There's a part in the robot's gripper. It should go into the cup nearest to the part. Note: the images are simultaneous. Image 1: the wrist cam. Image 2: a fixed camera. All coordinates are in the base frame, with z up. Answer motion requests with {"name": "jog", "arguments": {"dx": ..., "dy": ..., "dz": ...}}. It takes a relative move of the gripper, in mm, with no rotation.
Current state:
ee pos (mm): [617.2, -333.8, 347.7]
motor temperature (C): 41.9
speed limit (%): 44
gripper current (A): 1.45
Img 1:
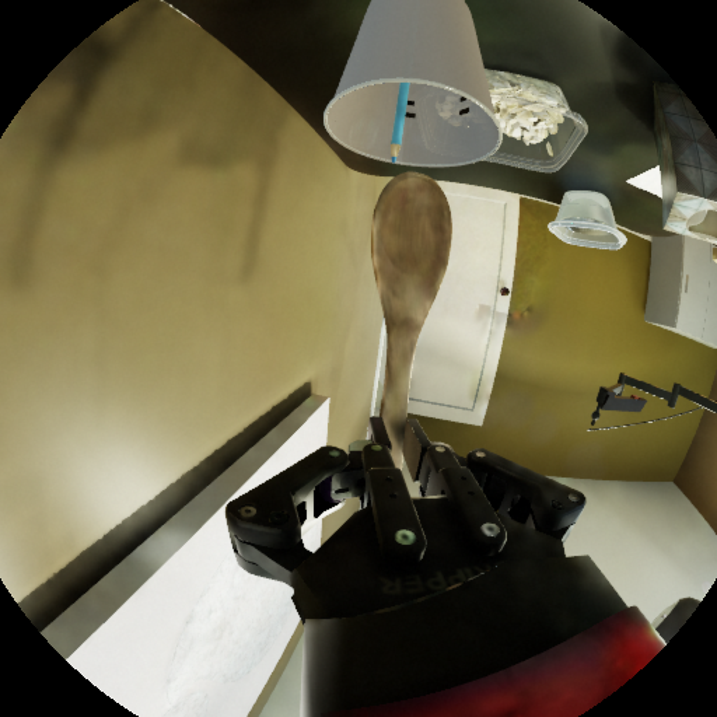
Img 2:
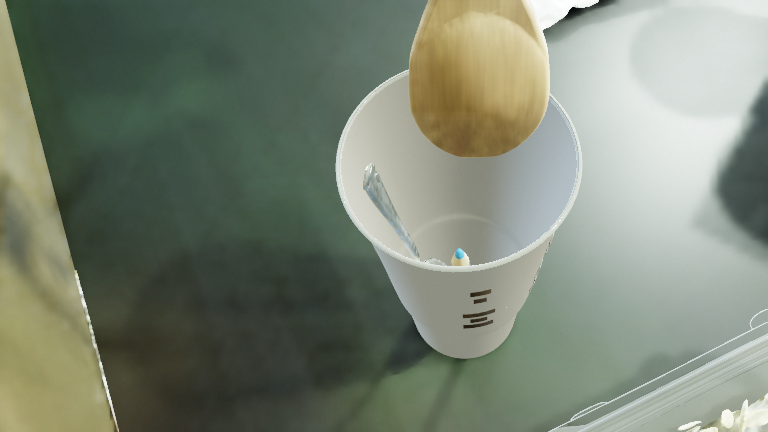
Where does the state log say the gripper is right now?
[617.2, -333.8, 347.7]
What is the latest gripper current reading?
1.45 A
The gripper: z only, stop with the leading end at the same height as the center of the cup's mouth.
{"name": "jog", "arguments": {"dx": 0.0, "dy": 0.0, "dz": -21.0}}
